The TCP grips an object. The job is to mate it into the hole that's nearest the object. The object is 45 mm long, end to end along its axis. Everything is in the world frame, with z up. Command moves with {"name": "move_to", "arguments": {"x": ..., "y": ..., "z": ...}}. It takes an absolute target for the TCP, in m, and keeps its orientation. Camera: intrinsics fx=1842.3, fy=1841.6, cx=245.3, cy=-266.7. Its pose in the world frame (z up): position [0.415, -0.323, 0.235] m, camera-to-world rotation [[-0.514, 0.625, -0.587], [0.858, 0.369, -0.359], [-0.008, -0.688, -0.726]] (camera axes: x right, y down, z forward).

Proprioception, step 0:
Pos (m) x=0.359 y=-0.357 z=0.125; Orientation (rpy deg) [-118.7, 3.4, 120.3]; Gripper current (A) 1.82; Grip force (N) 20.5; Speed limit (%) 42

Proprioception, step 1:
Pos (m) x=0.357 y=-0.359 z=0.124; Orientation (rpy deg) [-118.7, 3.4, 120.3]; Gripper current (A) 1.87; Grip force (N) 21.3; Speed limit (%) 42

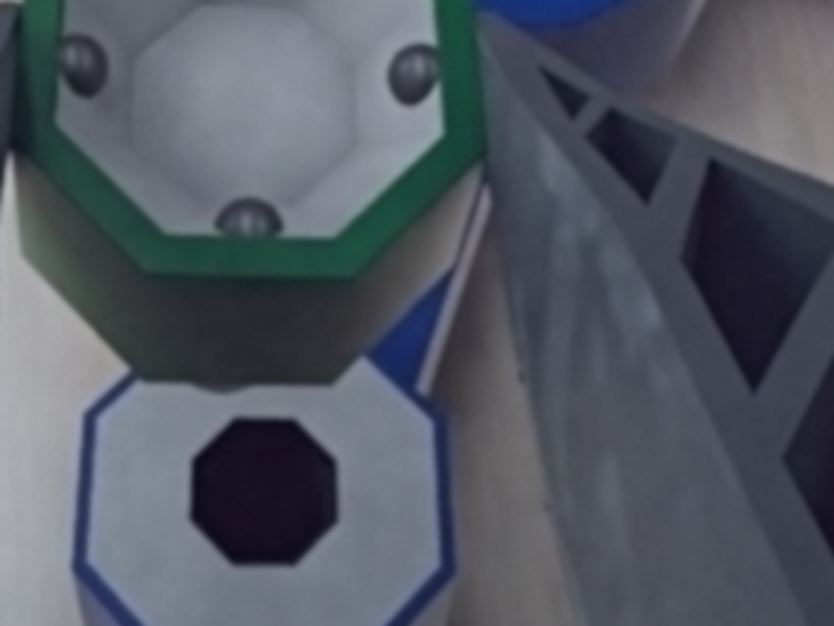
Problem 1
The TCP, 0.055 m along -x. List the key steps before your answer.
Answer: Now at x=0.357 y=-0.359 z=0.124
Move by x=-0.055 y=0.000 z=0.000
x: 0.357 - 0.055 = 0.302
y: -0.359 + 0.000 = -0.359
z: 0.124 + 0.000 = 0.124
Answer: {"name": "move_to", "arguments": {"x": 0.302, "y": -0.359, "z": 0.124}}
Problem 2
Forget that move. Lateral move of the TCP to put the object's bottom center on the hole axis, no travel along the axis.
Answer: {"name": "move_to", "arguments": {"x": 0.355, "y": -0.356, "z": 0.124}}
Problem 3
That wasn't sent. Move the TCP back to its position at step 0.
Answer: {"name": "move_to", "arguments": {"x": 0.359, "y": -0.357, "z": 0.125}}
